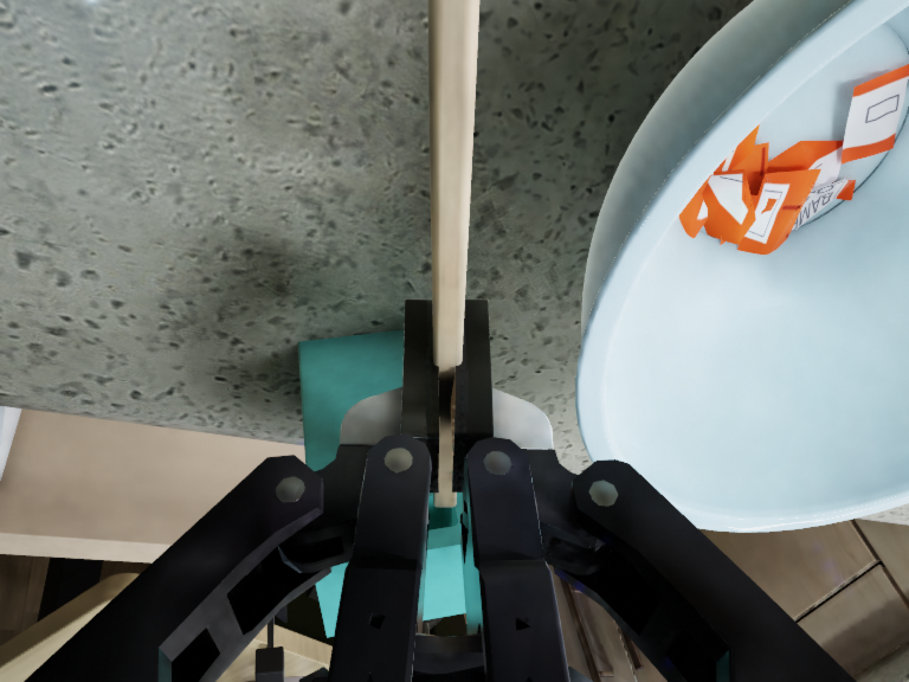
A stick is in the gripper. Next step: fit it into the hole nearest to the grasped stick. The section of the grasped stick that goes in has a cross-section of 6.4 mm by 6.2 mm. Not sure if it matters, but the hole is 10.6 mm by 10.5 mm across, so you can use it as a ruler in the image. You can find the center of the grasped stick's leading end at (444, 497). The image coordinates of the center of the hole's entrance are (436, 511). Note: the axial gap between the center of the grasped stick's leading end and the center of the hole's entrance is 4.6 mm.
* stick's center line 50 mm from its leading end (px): (446, 391)
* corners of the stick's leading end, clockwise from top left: (433, 487), (455, 486), (456, 508), (433, 508)
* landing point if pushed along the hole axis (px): (444, 507)
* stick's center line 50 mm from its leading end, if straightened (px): (448, 370)

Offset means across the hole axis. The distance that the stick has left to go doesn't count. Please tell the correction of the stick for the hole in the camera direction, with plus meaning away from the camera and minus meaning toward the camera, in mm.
-1.5 mm

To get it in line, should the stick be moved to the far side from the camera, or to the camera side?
To the camera side, 1.5 mm.

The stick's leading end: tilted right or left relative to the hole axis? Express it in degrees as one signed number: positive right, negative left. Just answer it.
0

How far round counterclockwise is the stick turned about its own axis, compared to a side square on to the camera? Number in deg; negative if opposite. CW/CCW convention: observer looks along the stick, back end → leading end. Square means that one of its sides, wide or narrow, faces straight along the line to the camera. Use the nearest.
2

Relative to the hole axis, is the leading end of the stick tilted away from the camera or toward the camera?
away

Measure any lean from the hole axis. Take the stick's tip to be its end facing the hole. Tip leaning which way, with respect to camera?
Away from the camera.

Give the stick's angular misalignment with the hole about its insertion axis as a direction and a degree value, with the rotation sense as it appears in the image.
clockwise 10 deg

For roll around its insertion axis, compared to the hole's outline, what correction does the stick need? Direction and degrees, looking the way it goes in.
Counterclockwise 10°
